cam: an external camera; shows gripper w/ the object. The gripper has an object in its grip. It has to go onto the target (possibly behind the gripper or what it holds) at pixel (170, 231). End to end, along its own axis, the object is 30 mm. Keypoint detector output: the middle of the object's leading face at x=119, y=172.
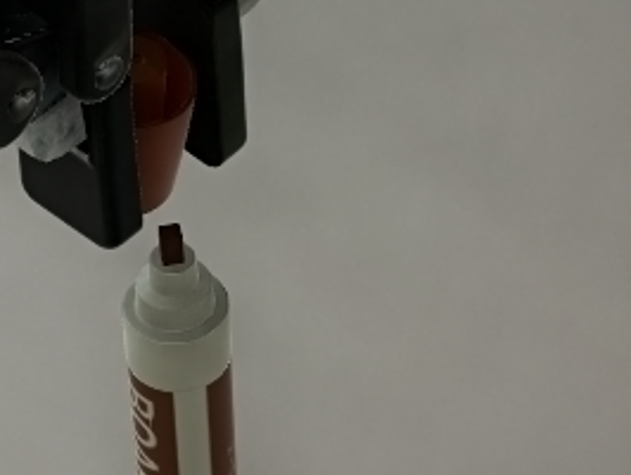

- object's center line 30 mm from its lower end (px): x=137, y=59
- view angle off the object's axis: 36 deg
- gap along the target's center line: 0.011 m
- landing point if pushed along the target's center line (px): x=123, y=218
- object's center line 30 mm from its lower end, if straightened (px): x=108, y=35
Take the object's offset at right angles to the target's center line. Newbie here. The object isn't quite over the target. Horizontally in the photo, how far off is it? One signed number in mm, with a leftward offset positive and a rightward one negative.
+7 mm
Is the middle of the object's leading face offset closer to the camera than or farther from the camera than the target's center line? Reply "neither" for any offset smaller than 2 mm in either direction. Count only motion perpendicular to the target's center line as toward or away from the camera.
farther
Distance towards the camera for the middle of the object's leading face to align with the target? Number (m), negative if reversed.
0.004
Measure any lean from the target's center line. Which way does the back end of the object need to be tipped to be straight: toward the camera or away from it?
The back end needs to be tipped away from the camera.
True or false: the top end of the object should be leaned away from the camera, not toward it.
True
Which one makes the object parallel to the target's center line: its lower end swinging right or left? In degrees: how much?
right, 8 deg
